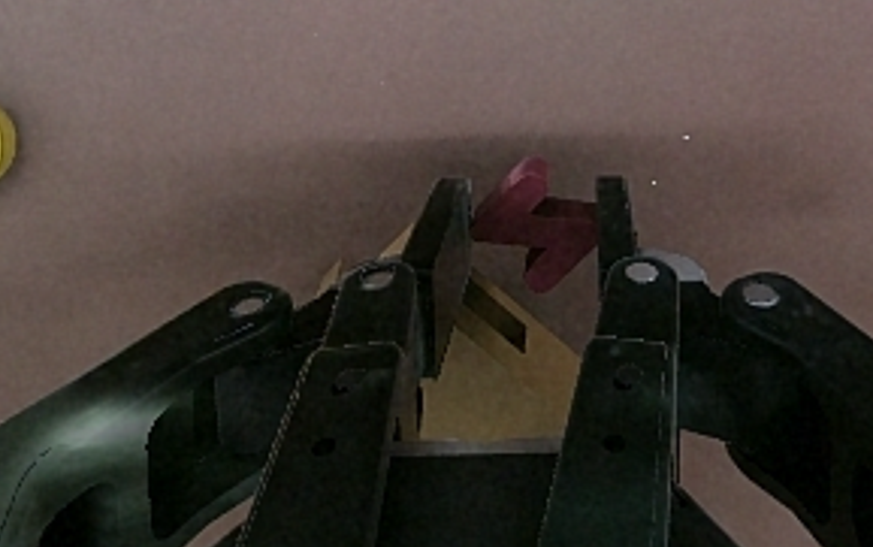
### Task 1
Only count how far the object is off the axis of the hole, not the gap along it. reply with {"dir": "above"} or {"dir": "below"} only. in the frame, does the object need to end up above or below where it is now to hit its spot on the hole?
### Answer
{"dir": "below"}

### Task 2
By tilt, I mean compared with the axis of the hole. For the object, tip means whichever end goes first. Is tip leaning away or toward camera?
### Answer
away

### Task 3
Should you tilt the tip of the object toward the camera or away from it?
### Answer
toward

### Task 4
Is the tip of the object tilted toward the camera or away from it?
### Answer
away
